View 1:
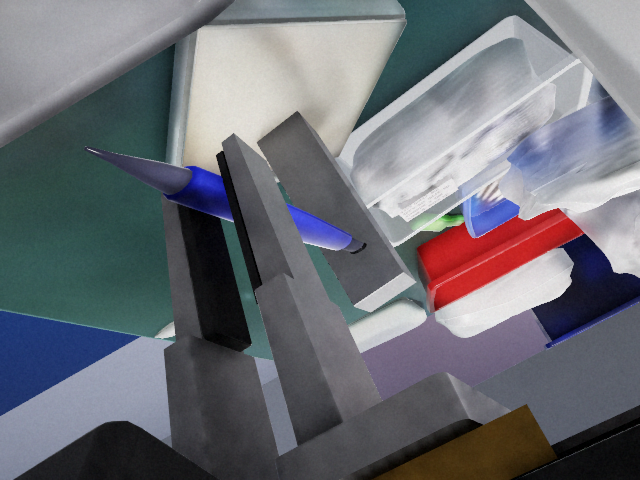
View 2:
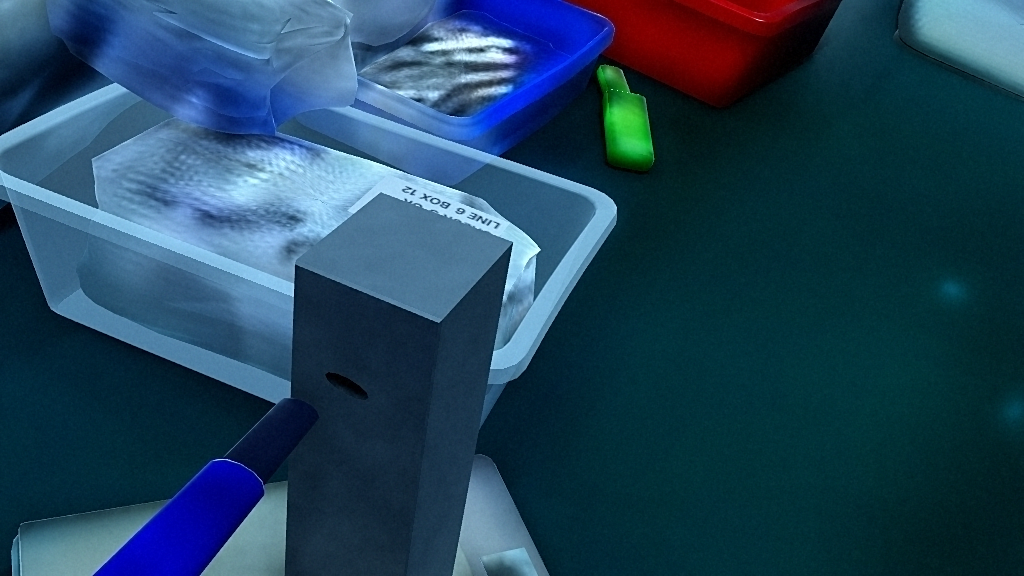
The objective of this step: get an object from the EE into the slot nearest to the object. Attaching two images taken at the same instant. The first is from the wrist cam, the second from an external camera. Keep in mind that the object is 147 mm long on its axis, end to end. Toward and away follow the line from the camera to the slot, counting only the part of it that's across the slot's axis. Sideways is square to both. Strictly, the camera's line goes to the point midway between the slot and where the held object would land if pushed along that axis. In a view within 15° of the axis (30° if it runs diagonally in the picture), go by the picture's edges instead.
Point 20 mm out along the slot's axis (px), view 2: (279, 456)
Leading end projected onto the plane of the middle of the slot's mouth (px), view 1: (364, 252)
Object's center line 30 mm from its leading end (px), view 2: (198, 520)
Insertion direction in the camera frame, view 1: [0.36, 0.22, 0.91]
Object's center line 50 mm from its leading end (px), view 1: (311, 230)
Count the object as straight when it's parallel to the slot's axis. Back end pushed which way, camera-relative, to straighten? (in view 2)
Away from the camera.
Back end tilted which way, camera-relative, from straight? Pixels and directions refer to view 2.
Toward the camera.
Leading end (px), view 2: (306, 401)
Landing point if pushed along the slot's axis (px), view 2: (340, 368)
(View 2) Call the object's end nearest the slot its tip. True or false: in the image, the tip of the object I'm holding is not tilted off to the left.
False
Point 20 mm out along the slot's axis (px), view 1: (344, 238)
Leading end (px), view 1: (358, 247)
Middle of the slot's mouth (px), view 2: (346, 386)
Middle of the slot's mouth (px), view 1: (358, 248)
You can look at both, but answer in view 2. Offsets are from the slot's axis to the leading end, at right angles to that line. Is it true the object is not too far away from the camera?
Yes
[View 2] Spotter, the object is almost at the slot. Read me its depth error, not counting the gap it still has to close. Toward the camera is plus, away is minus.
+2.1 mm
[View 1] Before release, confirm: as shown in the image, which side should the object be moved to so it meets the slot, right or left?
Left
